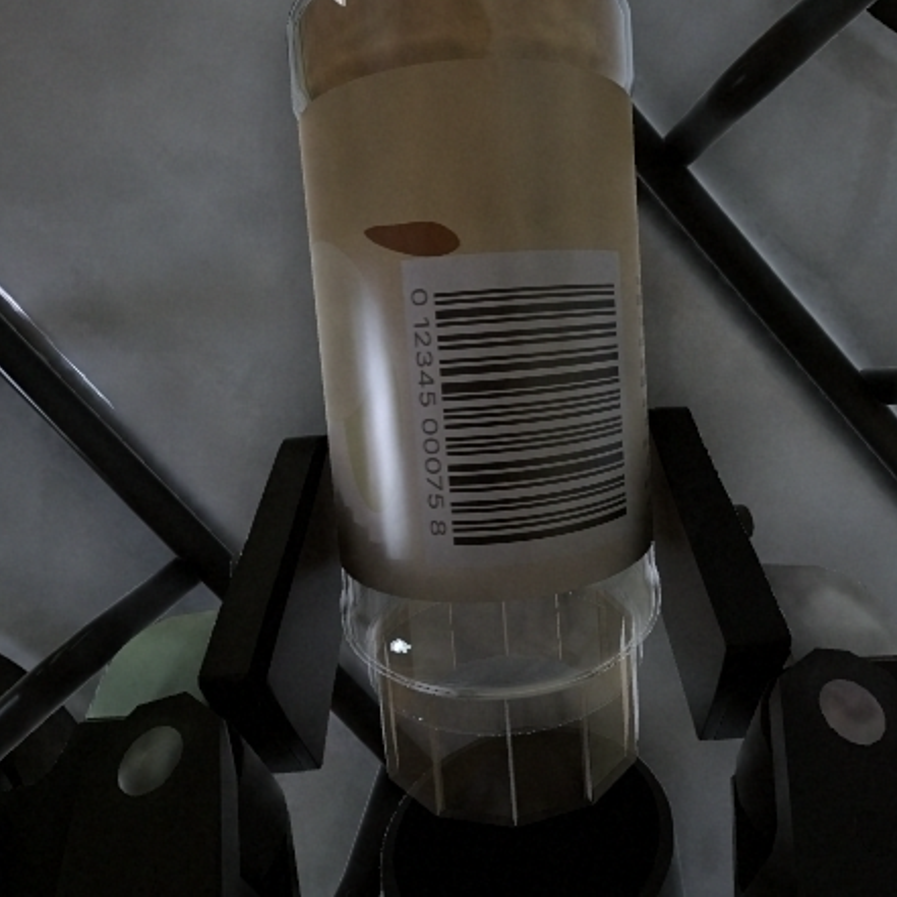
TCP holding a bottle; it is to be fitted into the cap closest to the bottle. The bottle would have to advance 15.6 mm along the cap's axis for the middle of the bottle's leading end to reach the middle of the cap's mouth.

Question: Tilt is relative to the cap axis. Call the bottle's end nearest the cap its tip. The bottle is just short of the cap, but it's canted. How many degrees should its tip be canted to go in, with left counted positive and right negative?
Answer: -5°
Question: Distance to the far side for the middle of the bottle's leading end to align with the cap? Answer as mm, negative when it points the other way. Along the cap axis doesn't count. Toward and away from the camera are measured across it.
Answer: -0.1
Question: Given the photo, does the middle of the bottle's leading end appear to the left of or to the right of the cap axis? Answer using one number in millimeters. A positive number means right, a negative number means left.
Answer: 0.4
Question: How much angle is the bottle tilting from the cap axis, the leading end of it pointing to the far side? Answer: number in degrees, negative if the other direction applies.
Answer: 1
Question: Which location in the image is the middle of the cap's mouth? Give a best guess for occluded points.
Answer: (525, 820)
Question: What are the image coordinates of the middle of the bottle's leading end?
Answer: (510, 722)
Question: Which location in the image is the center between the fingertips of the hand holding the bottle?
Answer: (491, 456)
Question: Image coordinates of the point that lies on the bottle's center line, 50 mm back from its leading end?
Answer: (486, 390)
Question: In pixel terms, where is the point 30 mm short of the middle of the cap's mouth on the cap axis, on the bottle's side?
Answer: (492, 631)
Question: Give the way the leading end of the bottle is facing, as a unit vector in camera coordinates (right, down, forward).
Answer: [0.07, 0.99, 0.09]
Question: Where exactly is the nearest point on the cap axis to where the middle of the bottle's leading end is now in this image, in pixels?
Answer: (508, 723)
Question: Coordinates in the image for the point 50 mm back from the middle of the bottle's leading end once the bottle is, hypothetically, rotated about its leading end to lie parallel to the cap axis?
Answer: (453, 394)
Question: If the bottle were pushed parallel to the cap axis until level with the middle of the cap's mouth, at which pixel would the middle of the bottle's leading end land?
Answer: (527, 818)
